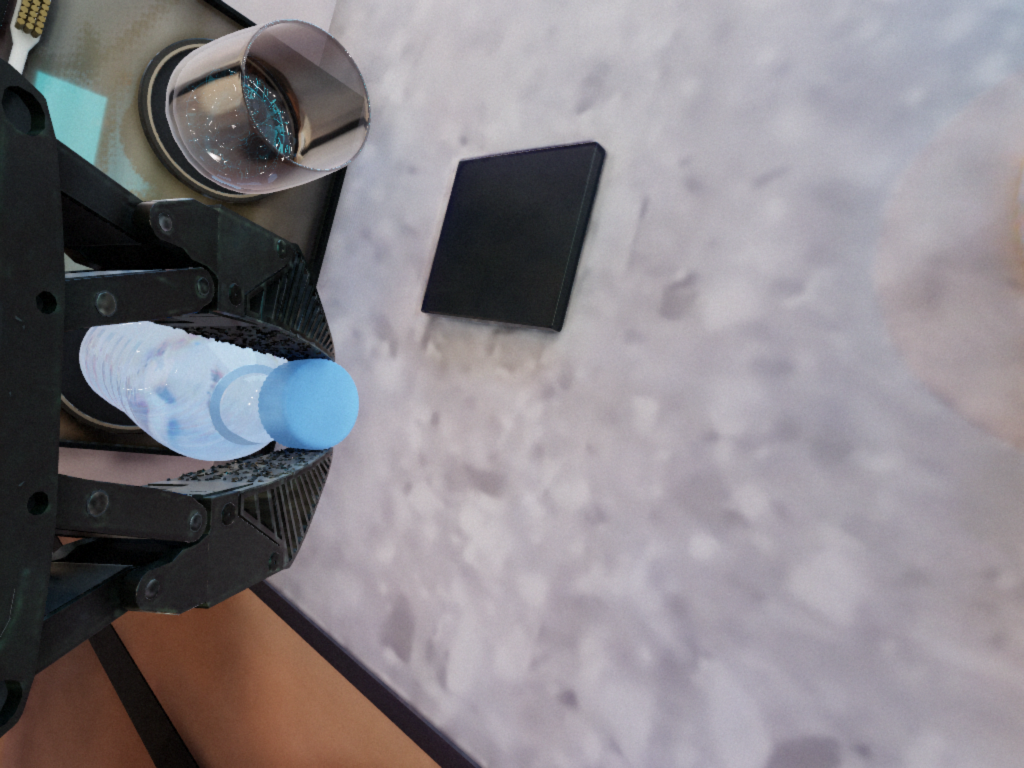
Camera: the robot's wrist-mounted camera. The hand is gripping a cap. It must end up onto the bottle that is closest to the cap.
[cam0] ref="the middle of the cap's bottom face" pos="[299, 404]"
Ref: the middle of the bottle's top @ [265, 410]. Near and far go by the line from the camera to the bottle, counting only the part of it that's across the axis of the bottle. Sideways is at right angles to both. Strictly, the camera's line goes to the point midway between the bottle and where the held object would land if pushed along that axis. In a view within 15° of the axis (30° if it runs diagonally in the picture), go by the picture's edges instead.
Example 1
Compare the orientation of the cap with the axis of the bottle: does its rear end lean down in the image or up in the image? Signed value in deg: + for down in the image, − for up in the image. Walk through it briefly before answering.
Leading end at [299, 404]
10 mm back along its center line: [317, 404]
If it were straight, that would be at [313, 409]
The difference has a component of 6.4 px up in the image
At about 3.04 px/mm, that's 6.4 / 3.04 = 2.1 mm
Its rear end leans asin(2.1 / 10) = 12° that way, so its leading end points down in the image
=> -12
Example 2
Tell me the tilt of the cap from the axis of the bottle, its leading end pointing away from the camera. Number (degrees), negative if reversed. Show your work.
Leading end at [299, 404]
10 mm back along its center line: [317, 404]
If it were straight, that would be at [313, 409]
The difference has a component of 1.0 px away from the camera
At about 2.68 px/mm, that's 1.0 / 2.68 = 0.4 mm
Its rear end leans asin(0.4 / 10) = 2° that way, so its leading end points towards the camera
=> -2
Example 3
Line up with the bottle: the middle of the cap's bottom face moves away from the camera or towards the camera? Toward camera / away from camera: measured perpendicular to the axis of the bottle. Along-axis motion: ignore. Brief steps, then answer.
Leading end at [299, 404], bottle at [265, 410]
Gap along the axis ≈ 25.5 mm
Pushed straight on, it lands at [266, 391]
Its miss has a component of 7.7 px towards the camera
Scale that way ≈ 2.55 px/mm
Offset = 7.7 / 2.55 = 3.0 mm
=> away
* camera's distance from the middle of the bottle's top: 23.0 cm
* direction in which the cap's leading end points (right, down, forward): [-0.82, 0.02, 0.57]
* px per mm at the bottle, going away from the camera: 2.5
